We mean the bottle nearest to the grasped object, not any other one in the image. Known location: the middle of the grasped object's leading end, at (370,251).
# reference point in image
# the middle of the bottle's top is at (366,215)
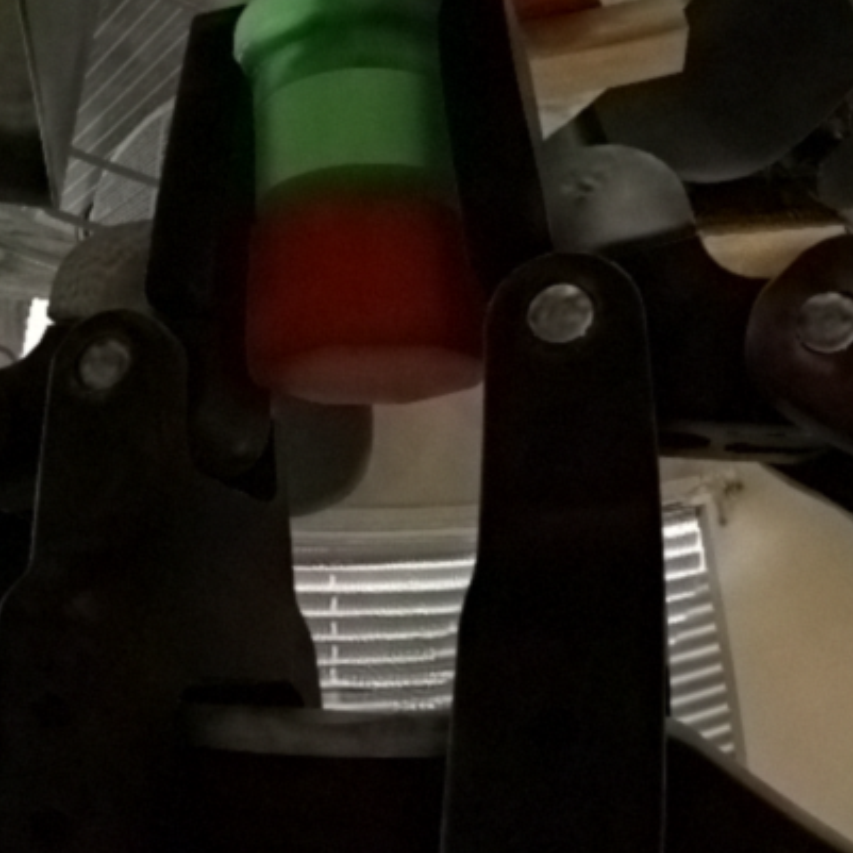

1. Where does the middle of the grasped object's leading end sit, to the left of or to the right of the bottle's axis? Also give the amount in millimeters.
0 mm

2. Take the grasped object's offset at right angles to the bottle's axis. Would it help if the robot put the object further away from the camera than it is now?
No

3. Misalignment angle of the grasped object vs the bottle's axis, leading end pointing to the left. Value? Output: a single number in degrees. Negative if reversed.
-1

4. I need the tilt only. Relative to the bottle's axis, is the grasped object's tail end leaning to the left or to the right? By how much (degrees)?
Left, 1 degree
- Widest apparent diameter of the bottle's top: 224 px
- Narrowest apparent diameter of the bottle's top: 94 px
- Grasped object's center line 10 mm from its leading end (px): (372,344)
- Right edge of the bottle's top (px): (478,208)
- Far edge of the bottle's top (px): (368,257)
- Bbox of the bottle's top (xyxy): [254, 163, 478, 257]
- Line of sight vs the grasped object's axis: 66 degrees
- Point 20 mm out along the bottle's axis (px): (375,407)
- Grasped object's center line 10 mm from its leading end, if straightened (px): (374,344)
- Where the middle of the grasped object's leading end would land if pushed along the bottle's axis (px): (368,222)
